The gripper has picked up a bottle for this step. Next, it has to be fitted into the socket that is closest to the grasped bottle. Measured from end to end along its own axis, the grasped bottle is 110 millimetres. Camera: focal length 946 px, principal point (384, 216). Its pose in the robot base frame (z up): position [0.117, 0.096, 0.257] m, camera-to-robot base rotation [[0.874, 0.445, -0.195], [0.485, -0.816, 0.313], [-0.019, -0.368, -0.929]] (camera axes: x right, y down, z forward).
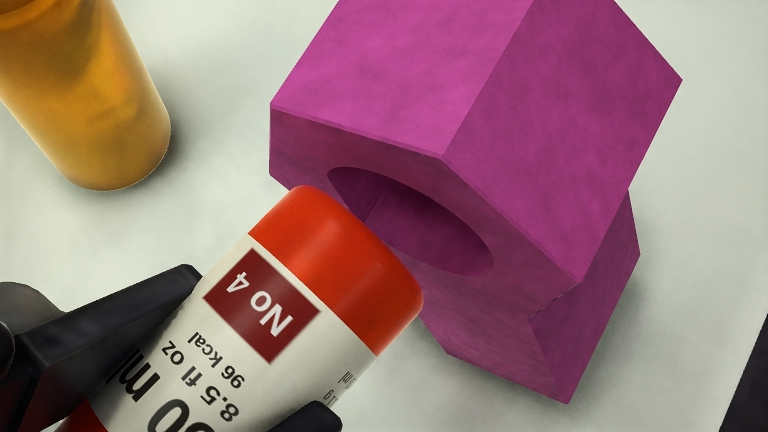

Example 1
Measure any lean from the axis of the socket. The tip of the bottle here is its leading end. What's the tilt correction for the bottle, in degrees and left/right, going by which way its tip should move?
13° left
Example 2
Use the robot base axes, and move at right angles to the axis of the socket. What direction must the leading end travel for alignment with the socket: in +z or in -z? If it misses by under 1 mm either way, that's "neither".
-z
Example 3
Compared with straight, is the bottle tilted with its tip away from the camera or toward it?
It's tilted with its tip toward the camera.
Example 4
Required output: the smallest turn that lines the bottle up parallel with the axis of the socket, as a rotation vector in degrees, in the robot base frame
[-6, 0, 14]
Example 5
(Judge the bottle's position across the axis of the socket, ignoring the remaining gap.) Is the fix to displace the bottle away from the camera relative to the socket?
Yes
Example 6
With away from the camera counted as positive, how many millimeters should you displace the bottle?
8.5 mm
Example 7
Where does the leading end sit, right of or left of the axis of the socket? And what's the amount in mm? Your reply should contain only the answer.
left, 5.3 mm
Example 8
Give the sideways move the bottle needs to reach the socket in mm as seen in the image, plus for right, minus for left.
+5.3 mm
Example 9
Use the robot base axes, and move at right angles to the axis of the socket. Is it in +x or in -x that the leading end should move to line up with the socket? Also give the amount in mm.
+x, 3.5 mm
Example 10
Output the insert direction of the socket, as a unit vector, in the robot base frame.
[0.00, 1.00, 0.00]
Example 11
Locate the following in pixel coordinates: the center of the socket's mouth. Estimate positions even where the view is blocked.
(407, 223)
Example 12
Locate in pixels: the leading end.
(367, 238)
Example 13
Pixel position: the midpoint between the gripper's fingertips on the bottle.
(247, 370)
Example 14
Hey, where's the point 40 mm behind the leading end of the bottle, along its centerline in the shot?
(213, 400)
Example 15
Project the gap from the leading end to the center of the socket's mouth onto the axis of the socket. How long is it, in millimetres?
9.3 mm
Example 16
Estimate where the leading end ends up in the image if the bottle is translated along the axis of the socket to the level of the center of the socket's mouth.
(391, 197)
